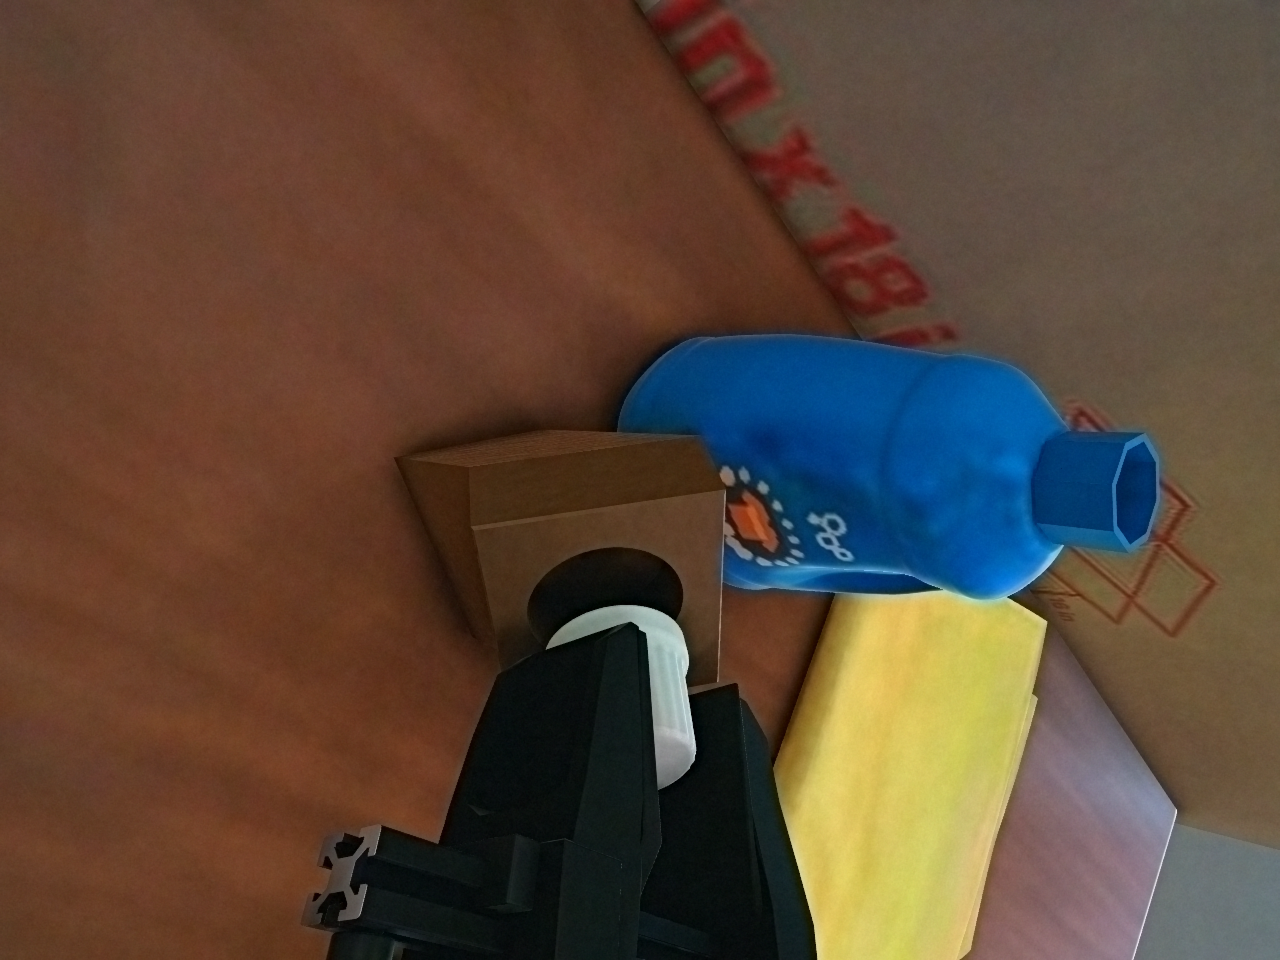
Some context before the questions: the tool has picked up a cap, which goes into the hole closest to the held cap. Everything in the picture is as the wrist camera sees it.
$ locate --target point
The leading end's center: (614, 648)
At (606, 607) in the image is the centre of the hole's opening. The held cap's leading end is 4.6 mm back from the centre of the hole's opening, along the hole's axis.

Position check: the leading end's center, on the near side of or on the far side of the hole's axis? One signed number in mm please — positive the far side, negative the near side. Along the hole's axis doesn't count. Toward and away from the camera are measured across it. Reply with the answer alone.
6.2
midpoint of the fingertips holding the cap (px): (637, 691)
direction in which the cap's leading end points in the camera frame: [-0.17, -0.65, 0.74]
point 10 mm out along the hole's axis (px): (615, 648)
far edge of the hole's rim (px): (617, 658)
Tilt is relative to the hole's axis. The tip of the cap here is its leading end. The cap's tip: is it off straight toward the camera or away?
Toward, by 4°.
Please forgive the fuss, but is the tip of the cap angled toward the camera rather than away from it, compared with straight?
Yes
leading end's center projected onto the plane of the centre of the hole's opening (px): (610, 630)
